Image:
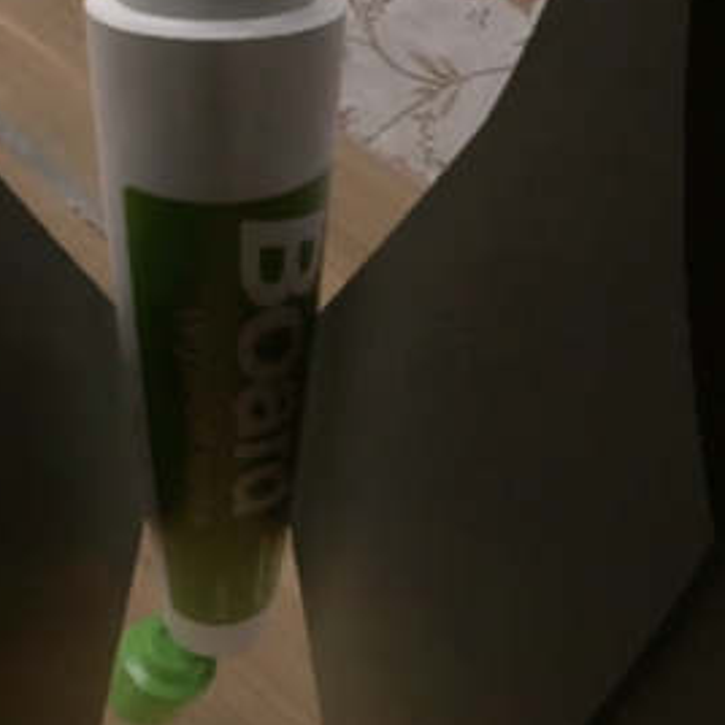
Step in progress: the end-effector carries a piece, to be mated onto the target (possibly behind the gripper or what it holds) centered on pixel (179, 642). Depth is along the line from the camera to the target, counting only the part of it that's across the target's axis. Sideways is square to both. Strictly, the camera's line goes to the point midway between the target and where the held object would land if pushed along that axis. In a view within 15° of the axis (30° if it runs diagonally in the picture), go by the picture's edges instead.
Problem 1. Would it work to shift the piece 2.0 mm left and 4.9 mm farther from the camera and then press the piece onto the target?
No. That move goes the wrong way. Tilt the piece's tail end 13° right and 8° farther from the camera, pivoting on its lower end. Shift the piece 2.0 mm left and 4.9 mm closer to the camera. Then slide it straight on.
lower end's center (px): (218, 609)
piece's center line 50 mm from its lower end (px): (217, 413)
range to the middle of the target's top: 12.1 cm
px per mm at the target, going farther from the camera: 5.4
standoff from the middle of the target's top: 7.9 mm
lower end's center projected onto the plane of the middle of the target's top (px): (205, 627)
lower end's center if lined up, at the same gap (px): (191, 625)
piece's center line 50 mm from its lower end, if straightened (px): (346, 419)
